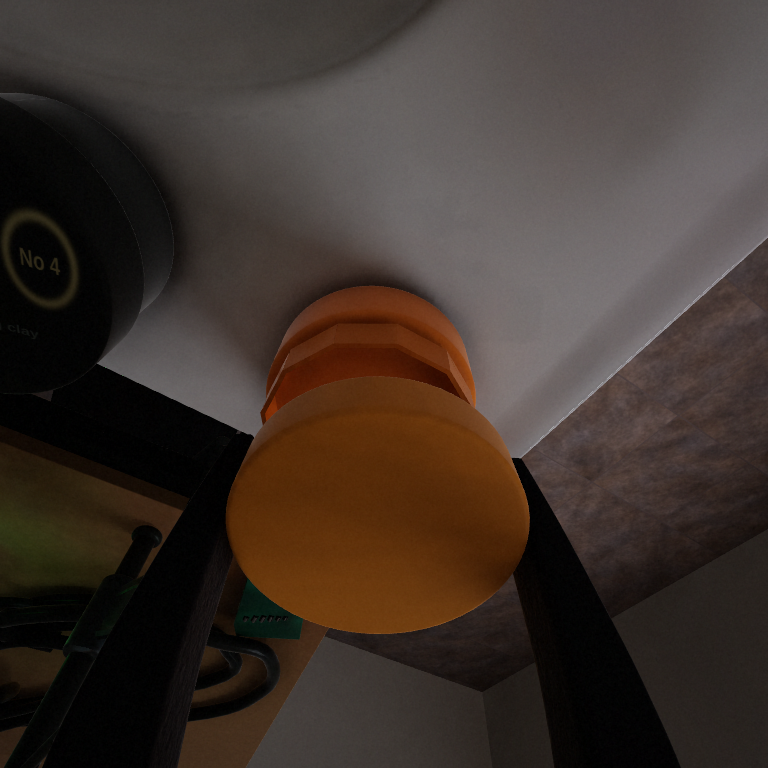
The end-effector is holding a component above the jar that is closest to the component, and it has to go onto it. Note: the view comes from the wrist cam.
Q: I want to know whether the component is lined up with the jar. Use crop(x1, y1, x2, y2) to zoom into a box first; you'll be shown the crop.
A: crop(200, 250, 620, 670)
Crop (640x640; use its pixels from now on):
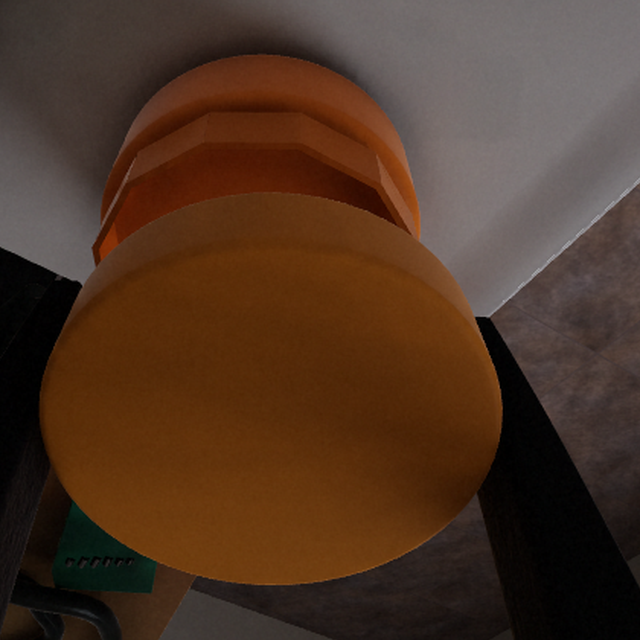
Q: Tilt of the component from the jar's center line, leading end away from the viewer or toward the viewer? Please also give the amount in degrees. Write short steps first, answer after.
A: Leading end at [272, 373]
10 mm back along its center line: [271, 413]
If it were straight, that would be at [269, 418]
The difference has a component of 4.4 px toward the viewer
At about 3.96 px/mm, that's 4.4 / 3.96 = 1.1 mm
Its back end leans asin(1.1 / 10) = 6° that way, so its leading end points away from the viewer
Final answer: 6 deg away
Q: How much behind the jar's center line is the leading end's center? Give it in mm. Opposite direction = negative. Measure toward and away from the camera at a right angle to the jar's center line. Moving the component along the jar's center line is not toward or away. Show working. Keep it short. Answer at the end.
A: Leading end at [272, 373], jar at [256, 283]
Gap along the axis ≈ 21.4 mm
Pushed straight on, it lands at [276, 294]
Its miss has a component of 9.7 px away from the viewer
Scale that way ≈ 3.73 px/mm
Offset = 9.7 / 3.73 = 2.6 mm
Final answer: 2.6
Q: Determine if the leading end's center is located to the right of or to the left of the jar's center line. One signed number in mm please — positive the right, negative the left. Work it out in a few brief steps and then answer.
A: Leading end at [272, 373], jar at [256, 283]
Gap along the axis ≈ 21.4 mm
Pushed straight on, it lands at [276, 294]
Its miss has a component of 20.3 px to the right
Scale that way ≈ 4.88 px/mm
Offset = 20.3 / 4.88 = 4.2 mm
Final answer: 4.2
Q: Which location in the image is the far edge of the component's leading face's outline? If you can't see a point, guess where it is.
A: [261, 513]
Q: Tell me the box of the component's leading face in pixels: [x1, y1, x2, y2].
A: [66, 189, 478, 513]
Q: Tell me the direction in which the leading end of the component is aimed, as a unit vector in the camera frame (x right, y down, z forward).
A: [0.01, -0.46, 0.89]
